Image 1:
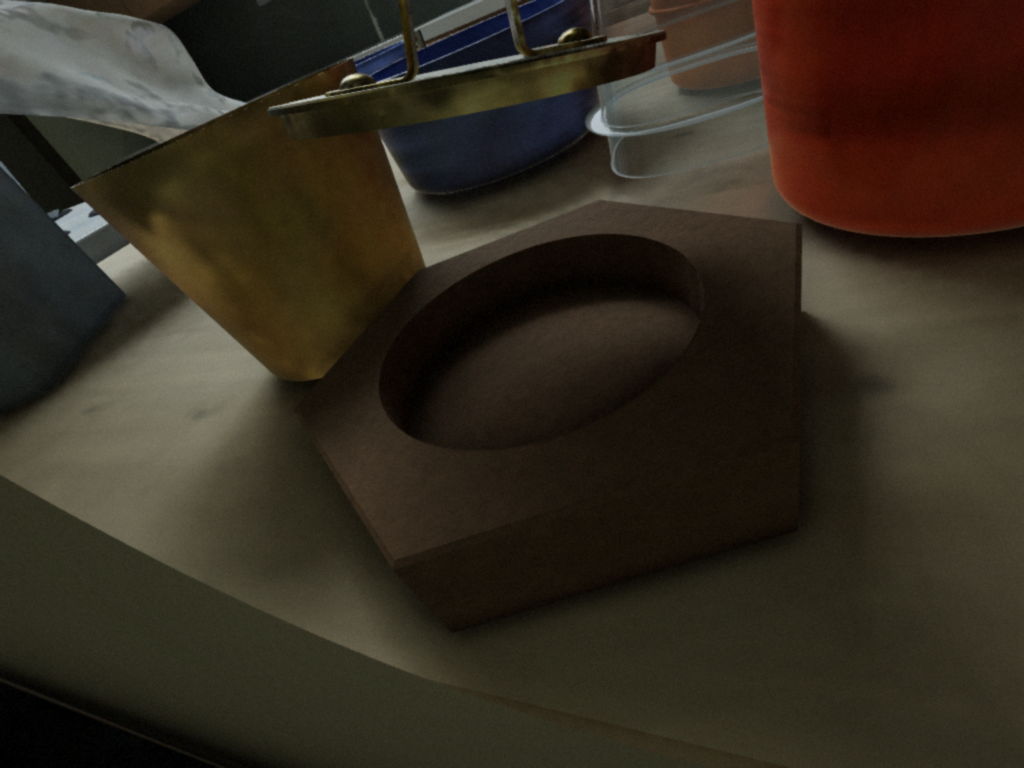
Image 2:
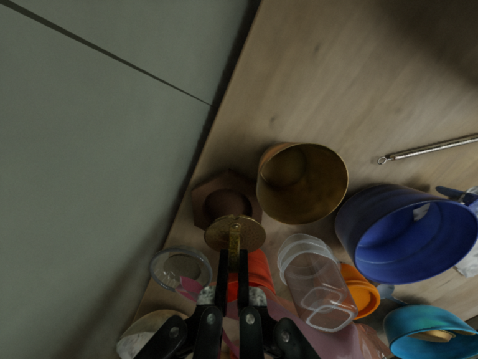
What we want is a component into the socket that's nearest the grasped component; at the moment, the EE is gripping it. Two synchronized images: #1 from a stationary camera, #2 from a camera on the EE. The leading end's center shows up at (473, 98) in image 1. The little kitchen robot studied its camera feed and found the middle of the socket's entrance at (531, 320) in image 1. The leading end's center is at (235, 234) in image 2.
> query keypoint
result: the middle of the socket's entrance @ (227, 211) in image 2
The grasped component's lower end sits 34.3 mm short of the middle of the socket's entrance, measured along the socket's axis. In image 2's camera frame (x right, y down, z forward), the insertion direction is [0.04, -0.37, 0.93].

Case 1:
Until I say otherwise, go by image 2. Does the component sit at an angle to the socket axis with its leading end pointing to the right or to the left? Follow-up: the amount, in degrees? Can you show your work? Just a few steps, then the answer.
Leading end at (235, 234)
30 mm back along its center line: (236, 266)
If it were straight, that would be at (232, 261)
The difference has a component of 4.0 px to the right
At about 1.24 px/mm, that's 4.0 / 1.24 = 3.2 mm
Its back end leans asin(3.2 / 30) = 6° that way, so its leading end points to the left
So: left, 6 degrees
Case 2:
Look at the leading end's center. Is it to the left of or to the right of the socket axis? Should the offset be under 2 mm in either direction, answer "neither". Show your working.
Leading end at (235, 234), socket at (227, 211)
Gap along the axis ≈ 34.3 mm
Pushed straight in, it lands at (237, 214)
Its miss has a component of 10.1 px to the right
Scale that way ≈ 0.84 px/mm
Offset = 10.1 / 0.84 = 12.0 mm
So: right
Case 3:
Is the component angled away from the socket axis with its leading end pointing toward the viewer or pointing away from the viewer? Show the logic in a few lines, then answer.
Leading end at (235, 234)
30 mm back along its center line: (236, 266)
If it were straight, that would be at (232, 261)
The difference has a component of 4.6 px away from the viewer
At about 0.89 px/mm, that's 4.6 / 0.89 = 5.2 mm
Its back end leans asin(5.2 / 30) = 10° that way, so its leading end points toward the viewer
So: toward
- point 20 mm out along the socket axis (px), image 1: (491, 216)
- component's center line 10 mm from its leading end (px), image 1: (459, 20)
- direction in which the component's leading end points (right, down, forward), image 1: [0.16, 0.83, 0.54]
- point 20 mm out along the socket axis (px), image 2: (225, 222)
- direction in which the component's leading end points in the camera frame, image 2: [-0.04, -0.54, 0.84]
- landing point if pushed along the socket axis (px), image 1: (539, 284)
